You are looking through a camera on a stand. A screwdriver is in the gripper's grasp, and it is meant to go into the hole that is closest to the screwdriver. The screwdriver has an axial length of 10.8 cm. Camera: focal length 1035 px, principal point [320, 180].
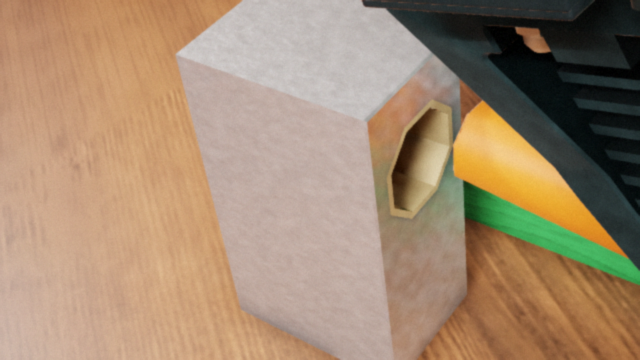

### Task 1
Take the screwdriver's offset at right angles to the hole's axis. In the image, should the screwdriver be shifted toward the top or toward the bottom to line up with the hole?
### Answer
Toward the bottom
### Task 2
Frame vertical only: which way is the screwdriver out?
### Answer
Toward the top
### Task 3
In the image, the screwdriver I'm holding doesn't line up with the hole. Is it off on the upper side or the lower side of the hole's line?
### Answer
upper
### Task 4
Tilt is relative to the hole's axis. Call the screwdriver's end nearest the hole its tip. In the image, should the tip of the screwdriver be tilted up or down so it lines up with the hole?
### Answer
down
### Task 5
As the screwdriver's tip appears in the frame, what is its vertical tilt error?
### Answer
Tip tilted up
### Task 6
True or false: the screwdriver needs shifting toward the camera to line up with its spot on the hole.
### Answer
True
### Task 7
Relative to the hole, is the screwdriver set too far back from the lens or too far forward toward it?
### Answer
Too far back from the lens, 4.7 mm.
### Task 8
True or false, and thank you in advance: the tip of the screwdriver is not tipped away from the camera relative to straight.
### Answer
False
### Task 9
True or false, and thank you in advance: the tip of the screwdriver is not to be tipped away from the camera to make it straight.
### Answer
True
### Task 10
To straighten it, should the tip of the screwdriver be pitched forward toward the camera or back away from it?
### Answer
The tip should be pitched forward toward the camera.
